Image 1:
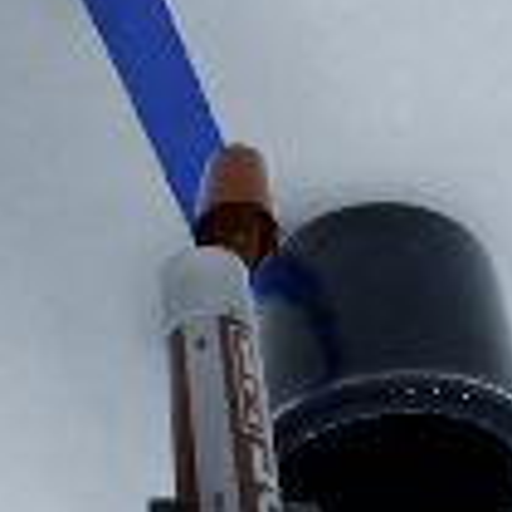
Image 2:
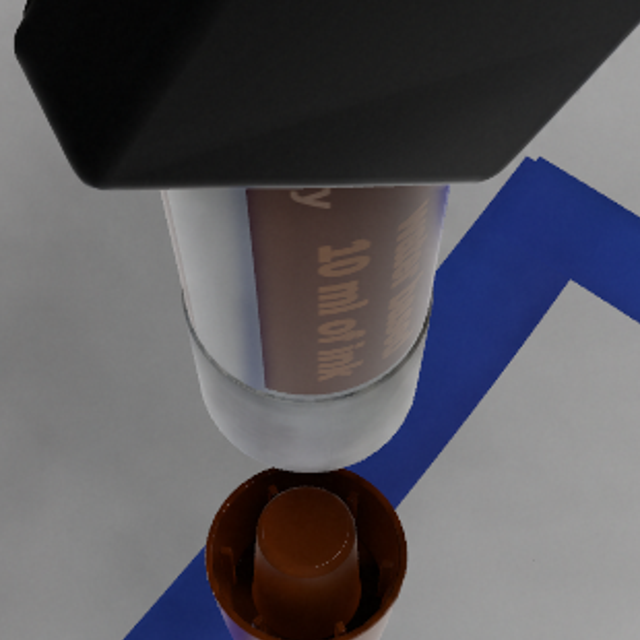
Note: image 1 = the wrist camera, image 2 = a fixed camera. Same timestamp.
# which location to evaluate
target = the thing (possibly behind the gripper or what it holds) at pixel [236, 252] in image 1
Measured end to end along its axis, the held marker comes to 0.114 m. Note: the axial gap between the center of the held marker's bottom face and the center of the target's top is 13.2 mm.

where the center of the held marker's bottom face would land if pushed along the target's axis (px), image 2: (309, 444)
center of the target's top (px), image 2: (306, 527)
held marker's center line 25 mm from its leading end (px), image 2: (306, 226)
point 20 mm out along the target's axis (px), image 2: (304, 418)
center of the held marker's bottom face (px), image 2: (308, 369)

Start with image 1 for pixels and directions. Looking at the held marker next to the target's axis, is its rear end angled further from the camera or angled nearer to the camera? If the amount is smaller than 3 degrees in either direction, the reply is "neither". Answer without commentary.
further

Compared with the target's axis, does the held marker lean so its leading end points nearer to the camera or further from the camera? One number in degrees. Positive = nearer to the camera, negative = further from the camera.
5

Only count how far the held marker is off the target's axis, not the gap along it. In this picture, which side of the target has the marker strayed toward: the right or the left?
It has strayed toward the left.
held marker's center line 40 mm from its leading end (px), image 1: (222, 450)
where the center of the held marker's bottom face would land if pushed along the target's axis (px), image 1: (204, 234)

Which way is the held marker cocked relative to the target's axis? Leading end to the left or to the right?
left

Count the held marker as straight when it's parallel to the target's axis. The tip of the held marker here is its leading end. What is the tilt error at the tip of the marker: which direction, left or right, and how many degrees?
Left, 8°
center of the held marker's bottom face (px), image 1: (202, 277)
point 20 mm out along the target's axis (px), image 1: (234, 321)

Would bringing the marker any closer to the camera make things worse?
Yes

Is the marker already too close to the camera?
Yes
